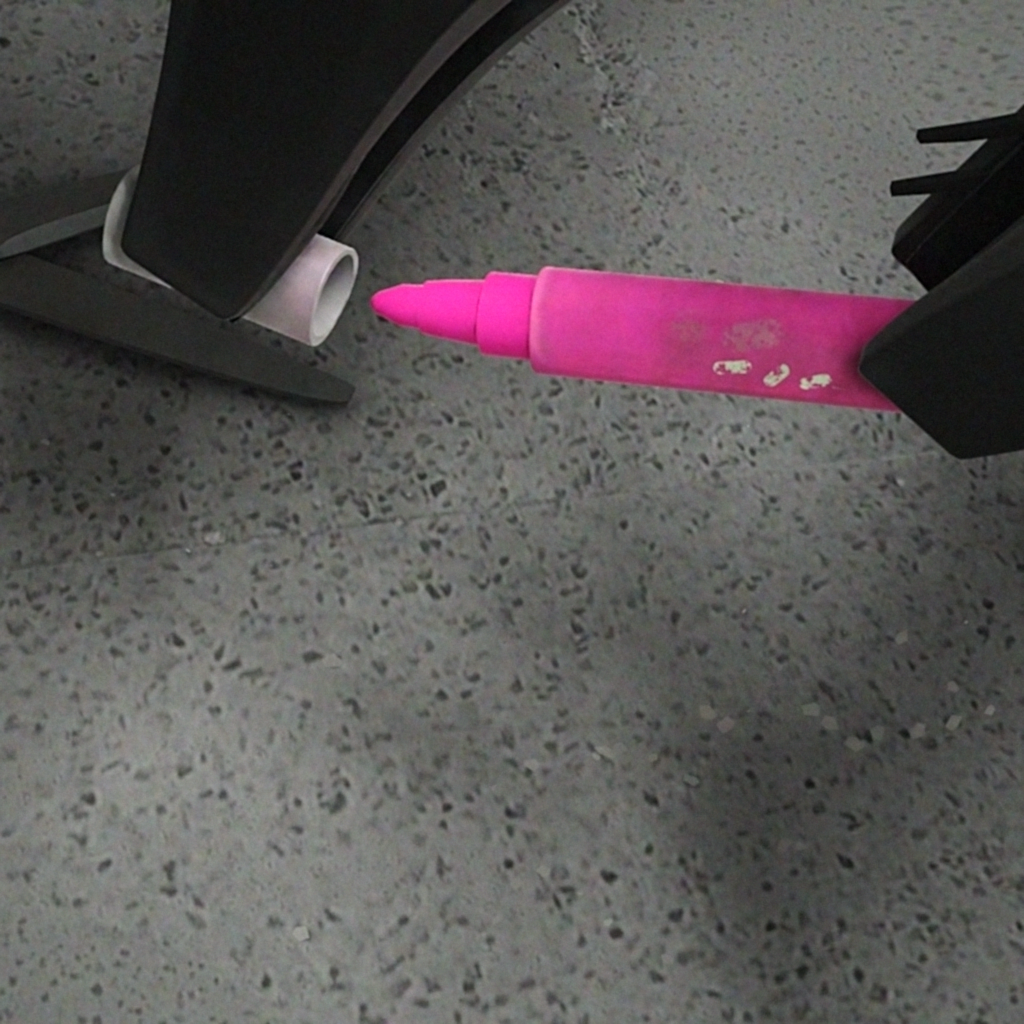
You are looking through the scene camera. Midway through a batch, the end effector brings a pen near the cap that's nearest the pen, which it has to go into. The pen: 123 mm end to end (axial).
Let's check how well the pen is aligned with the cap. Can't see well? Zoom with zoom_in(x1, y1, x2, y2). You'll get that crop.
zoom_in(260, 180, 530, 450)
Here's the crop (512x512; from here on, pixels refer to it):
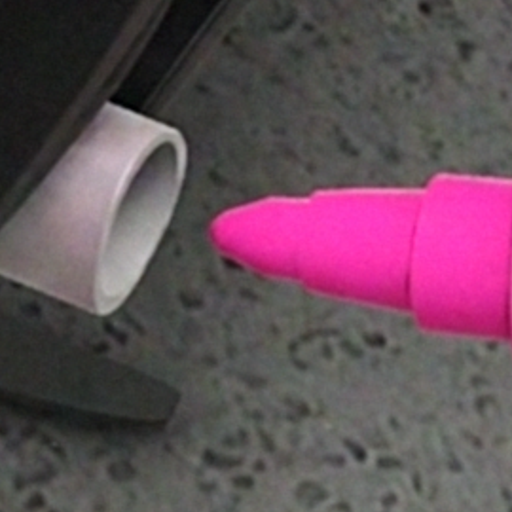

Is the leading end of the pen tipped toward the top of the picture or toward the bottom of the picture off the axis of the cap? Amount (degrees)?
16° down

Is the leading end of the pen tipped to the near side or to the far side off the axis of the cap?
far side

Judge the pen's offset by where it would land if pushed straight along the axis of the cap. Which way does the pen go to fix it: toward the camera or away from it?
Away from the camera, 2.1 mm.

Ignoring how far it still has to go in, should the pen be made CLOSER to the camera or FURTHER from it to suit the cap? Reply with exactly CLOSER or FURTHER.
FURTHER
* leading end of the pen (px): (211, 231)
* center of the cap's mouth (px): (139, 218)
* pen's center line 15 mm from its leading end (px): (404, 250)
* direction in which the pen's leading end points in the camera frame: [-0.96, -0.11, 0.25]
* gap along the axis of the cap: 0.0061 m
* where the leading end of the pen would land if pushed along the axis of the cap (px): (137, 201)
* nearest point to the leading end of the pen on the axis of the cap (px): (212, 248)
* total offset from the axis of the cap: 0.0024 m
